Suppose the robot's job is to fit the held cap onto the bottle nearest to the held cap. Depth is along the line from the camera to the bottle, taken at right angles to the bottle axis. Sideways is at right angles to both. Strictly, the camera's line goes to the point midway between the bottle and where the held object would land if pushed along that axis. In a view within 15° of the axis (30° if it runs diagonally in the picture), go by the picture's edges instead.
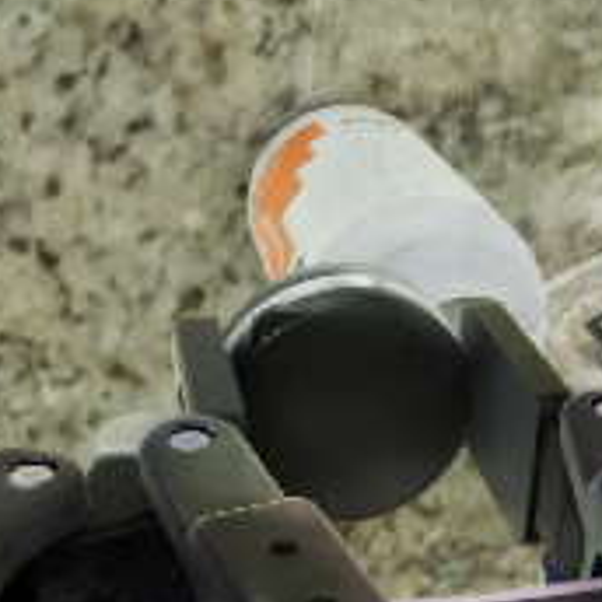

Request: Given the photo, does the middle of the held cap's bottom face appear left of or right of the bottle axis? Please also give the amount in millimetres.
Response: left, 18.6 mm
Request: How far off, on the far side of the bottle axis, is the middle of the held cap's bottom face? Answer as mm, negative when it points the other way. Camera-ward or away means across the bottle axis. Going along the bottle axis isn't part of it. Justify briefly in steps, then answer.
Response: Leading end at (333, 375), bottle at (461, 379)
Gap along the axis ≈ 9.7 mm
Pushed straight on, it lands at (321, 349)
Its miss has a component of 95.0 px toward the camera
Scale that way ≈ 4.99 px/mm
Offset = 95.0 / 4.99 = 19.0 mm
Answer: -19.0
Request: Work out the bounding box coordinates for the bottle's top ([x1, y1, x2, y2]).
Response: [374, 296, 545, 457]
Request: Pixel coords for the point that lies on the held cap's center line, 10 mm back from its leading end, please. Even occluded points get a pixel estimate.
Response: (343, 406)
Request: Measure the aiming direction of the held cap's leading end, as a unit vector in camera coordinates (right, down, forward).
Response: [0.00, -0.37, 0.93]
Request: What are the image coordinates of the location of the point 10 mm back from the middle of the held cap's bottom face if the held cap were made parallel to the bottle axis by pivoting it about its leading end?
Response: (346, 405)
